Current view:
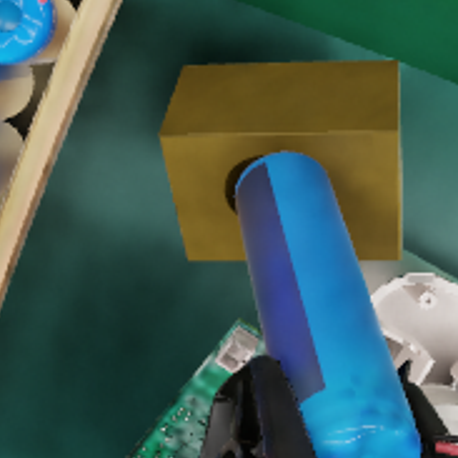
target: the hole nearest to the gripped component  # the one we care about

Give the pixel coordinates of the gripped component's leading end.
(281, 189)
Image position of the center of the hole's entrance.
(272, 193)
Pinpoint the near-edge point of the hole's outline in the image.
(278, 155)
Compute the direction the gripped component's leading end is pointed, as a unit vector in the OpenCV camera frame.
[-0.21, -0.57, 0.79]
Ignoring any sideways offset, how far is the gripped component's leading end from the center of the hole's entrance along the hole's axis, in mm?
2.9 mm
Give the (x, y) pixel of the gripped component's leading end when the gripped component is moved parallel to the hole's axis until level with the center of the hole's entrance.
(283, 179)
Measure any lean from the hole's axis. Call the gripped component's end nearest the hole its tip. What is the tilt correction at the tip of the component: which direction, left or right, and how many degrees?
Right, 15°
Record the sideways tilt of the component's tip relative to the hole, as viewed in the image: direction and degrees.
Left, 15°
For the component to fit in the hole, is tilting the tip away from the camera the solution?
No
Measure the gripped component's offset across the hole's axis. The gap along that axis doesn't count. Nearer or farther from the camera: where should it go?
farther
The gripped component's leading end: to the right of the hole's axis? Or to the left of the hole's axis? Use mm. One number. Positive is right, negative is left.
1.6
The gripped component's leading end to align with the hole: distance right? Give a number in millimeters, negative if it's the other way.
-1.6
